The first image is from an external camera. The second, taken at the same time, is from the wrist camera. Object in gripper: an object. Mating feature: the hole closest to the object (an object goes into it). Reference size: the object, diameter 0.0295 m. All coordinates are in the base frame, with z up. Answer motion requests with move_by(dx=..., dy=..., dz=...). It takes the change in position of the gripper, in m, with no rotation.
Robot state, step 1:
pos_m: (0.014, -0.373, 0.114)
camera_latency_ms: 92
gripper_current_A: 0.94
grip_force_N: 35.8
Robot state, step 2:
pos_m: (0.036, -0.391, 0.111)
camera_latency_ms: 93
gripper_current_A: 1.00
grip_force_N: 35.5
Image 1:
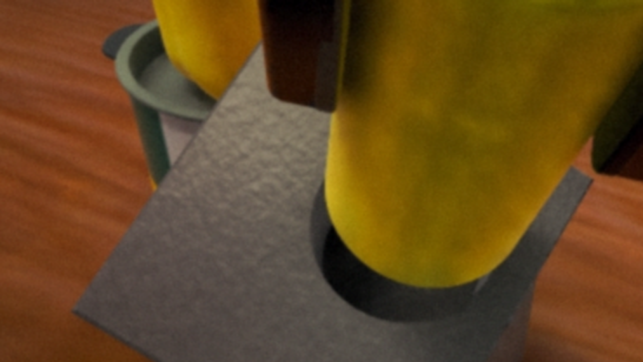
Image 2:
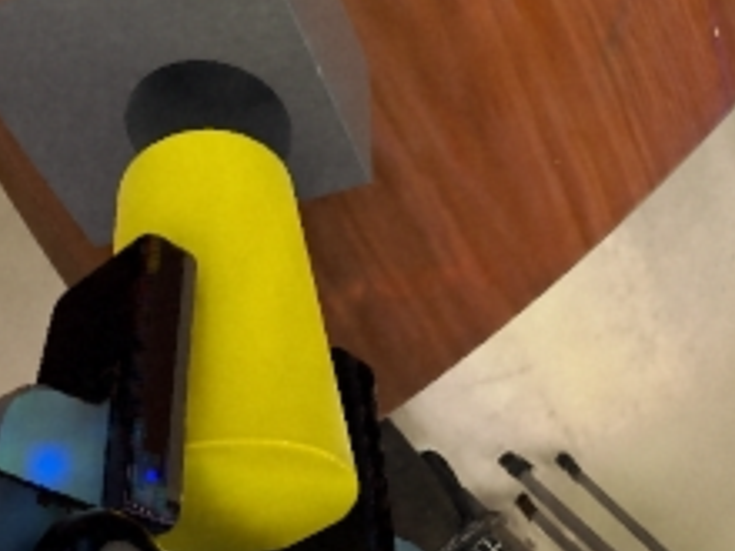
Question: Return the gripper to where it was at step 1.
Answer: move_by(dx=-0.022, dy=0.018, dz=0.003)
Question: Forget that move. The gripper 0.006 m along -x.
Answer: move_by(dx=-0.006, dy=0.000, dz=0.000)
